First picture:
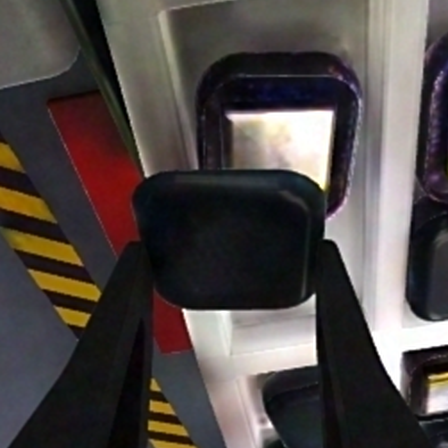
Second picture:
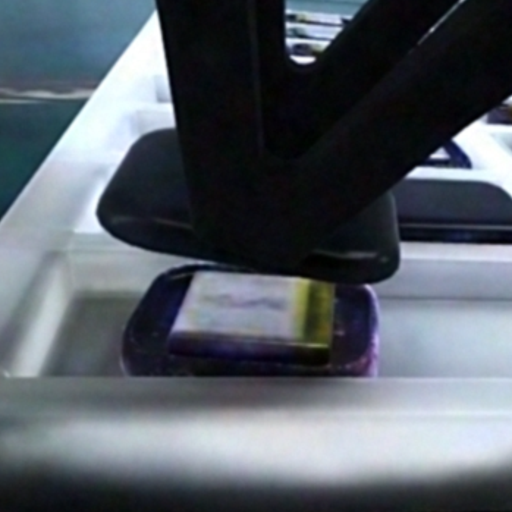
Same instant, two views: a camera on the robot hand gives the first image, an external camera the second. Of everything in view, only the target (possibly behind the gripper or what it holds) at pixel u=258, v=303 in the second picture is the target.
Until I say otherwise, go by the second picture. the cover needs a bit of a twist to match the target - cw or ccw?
cw

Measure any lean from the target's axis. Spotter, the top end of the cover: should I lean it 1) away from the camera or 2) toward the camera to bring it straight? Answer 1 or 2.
1

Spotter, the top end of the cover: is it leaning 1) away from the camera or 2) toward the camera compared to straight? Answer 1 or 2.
2

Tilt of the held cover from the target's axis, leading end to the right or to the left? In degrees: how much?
7° left

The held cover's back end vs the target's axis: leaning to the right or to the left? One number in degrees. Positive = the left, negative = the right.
-7

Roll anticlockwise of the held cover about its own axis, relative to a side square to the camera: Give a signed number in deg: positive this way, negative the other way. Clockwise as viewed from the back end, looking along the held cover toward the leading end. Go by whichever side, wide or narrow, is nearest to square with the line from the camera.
-1

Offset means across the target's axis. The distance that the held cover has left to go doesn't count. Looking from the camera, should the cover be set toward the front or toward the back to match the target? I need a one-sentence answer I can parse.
It should be set toward the back.

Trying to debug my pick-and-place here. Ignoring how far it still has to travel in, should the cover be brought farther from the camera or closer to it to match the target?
Farther
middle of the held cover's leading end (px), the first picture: [232, 245]
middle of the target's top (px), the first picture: [278, 162]
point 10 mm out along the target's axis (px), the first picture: [283, 188]
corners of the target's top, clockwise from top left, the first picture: [220, 112], [338, 106], [328, 205], [225, 211]
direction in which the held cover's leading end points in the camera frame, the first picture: [0.00, -0.81, 0.59]
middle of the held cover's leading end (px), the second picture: [260, 205]
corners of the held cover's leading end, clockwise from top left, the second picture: [142, 129], [390, 180], [404, 297], [76, 239]
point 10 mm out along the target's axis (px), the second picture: [259, 257]
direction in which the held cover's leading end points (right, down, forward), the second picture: [-0.25, 0.83, 0.50]
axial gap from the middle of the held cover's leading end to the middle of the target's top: 26.1 mm
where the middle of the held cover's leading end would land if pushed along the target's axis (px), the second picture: [256, 340]
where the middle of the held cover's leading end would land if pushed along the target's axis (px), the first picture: [224, 169]

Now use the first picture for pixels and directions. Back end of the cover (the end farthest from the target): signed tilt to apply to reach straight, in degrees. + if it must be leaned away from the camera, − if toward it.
-7°
